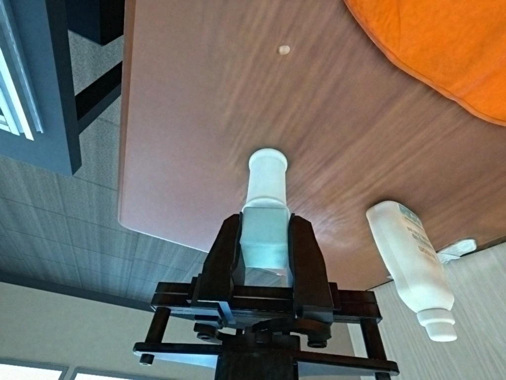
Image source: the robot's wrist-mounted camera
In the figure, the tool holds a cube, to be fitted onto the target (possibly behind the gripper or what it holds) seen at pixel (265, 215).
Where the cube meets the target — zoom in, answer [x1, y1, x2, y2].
[210, 190, 310, 290]
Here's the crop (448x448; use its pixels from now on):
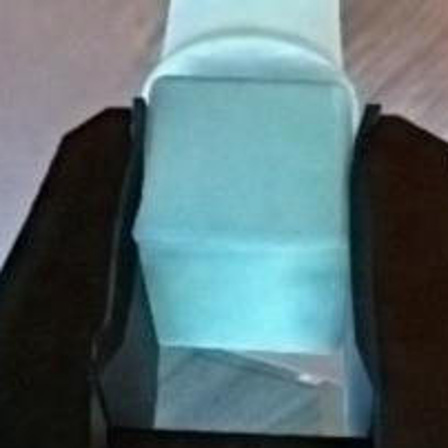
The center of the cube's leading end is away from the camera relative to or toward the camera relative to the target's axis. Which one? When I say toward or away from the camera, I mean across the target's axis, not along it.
Toward
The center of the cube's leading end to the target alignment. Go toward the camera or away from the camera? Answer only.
Away
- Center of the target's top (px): [249, 116]
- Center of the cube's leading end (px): [249, 132]
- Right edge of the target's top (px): [359, 122]
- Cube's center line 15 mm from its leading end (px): [245, 231]
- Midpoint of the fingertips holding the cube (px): [248, 154]
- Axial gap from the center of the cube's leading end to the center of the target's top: 0.0040 m
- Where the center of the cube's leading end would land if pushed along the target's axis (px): [250, 108]
